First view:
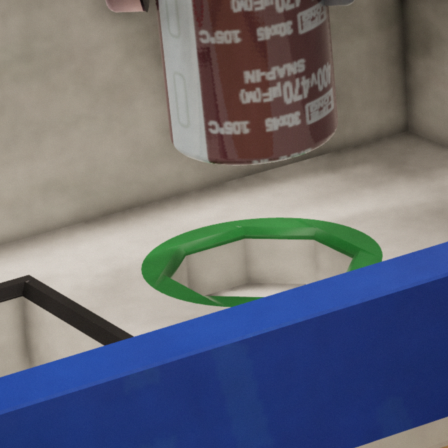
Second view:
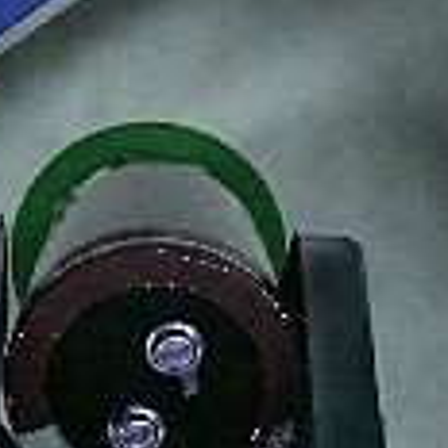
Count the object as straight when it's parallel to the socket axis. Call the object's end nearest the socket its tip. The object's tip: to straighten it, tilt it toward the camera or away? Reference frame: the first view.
Toward, by 2.1°.

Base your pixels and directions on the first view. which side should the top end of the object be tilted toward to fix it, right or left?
right

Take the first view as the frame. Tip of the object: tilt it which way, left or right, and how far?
1.5° to the left

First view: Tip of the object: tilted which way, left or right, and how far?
1.5° to the right

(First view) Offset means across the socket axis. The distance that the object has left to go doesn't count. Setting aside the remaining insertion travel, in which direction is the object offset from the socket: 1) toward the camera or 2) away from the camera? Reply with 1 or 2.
2

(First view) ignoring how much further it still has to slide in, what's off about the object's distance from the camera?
it's too far

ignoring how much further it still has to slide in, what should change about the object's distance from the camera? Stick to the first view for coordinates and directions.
make it closer
